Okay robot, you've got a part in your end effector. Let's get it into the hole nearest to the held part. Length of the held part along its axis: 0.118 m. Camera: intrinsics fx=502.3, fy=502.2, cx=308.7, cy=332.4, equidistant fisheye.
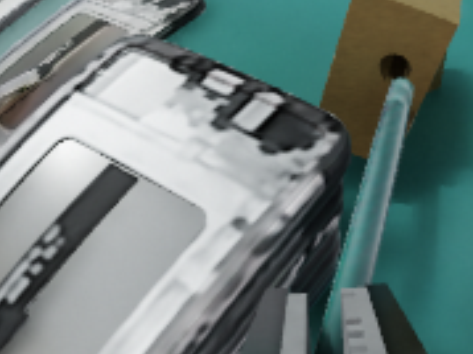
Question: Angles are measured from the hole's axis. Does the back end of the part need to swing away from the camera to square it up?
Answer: No

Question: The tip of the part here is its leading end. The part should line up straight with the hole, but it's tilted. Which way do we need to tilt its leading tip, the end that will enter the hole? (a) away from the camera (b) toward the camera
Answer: a

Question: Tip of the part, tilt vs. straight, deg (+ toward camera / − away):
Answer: 6°

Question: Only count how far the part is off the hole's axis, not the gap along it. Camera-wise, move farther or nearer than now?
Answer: Nearer

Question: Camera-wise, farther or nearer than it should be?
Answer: Farther

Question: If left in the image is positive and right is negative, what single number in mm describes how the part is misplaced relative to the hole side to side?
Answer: -2.7 mm
